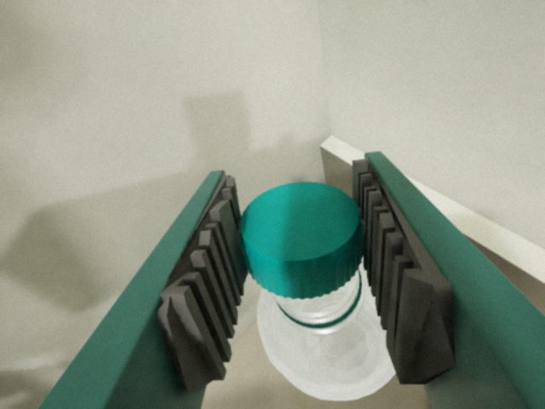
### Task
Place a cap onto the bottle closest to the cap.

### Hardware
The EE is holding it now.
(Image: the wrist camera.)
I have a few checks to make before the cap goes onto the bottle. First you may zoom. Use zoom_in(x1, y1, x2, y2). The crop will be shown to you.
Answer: zoom_in(160, 150, 390, 380)
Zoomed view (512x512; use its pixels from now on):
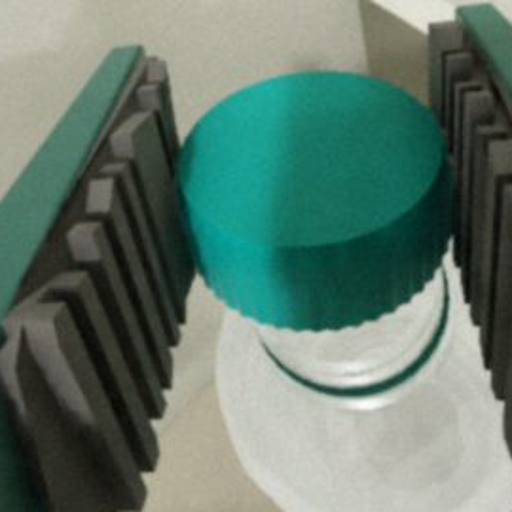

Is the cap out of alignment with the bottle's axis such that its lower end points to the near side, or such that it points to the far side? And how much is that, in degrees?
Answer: Near side, 18°

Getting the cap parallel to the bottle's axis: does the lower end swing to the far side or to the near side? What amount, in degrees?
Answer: Far side, 18°

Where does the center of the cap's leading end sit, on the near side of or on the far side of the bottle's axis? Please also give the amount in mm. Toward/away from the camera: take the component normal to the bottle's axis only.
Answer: Far side, 2.8 mm

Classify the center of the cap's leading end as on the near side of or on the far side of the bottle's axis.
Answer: Far side

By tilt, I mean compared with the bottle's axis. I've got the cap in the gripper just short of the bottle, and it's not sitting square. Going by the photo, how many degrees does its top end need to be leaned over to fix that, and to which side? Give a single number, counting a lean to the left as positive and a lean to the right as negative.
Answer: 11°

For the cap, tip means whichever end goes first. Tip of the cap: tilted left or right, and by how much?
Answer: Left by 11°
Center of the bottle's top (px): (334, 266)
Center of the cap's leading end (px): (316, 217)
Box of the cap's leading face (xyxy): [190, 135, 451, 333]
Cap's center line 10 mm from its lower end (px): (307, 157)
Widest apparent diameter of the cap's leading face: 263 px
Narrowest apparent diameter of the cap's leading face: 196 px
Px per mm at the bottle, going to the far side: 7.2
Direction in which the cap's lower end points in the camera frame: [0.16, 0.78, 0.61]

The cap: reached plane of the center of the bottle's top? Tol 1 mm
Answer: No
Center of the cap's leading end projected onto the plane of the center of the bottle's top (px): (328, 247)
